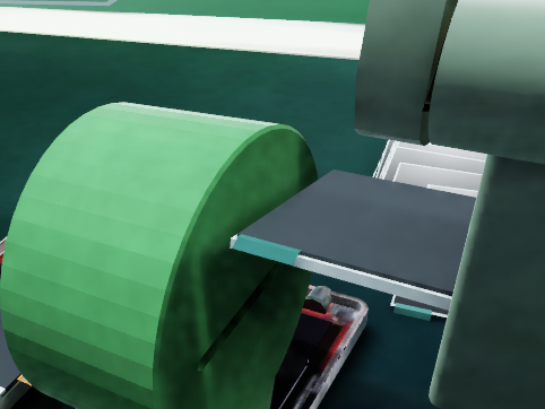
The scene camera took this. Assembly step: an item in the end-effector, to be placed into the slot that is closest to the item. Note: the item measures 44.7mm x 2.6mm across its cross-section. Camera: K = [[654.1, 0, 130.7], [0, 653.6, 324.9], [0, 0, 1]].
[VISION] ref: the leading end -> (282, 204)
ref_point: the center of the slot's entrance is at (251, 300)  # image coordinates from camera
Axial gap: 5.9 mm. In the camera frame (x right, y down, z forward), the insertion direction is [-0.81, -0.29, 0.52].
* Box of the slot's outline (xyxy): [197, 242, 296, 371]
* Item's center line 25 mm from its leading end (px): (418, 235)
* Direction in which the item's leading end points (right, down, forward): [-0.80, -0.30, 0.51]
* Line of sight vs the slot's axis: 68 degrees
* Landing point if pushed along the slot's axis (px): (254, 198)
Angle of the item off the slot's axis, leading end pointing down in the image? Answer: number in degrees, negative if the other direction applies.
-1
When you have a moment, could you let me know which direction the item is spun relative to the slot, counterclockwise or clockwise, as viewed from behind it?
Clockwise
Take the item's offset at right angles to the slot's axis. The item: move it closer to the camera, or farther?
Farther
